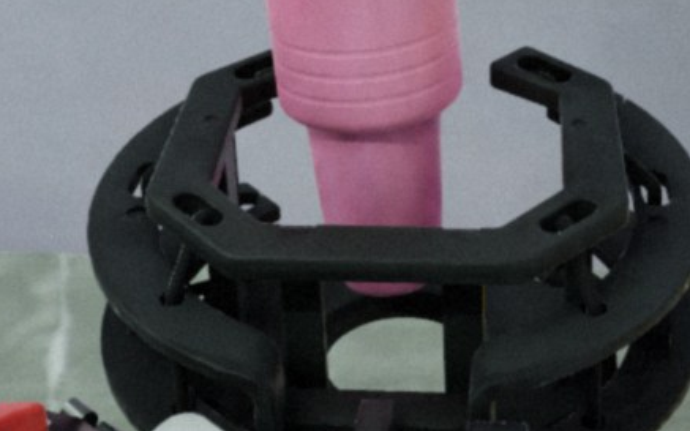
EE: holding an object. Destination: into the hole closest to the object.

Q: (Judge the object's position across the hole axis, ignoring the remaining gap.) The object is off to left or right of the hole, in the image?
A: Left
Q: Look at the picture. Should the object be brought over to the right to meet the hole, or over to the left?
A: right
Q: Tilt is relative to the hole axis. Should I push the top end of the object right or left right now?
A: Right
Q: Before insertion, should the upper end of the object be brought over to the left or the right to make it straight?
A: right
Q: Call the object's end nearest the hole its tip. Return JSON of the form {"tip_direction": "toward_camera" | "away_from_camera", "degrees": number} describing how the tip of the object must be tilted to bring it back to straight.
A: {"tip_direction": "away_from_camera", "degrees": 10}
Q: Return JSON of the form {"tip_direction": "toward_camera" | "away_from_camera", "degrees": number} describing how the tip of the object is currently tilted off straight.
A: {"tip_direction": "toward_camera", "degrees": 10}
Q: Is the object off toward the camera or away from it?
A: away
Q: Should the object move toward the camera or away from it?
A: toward
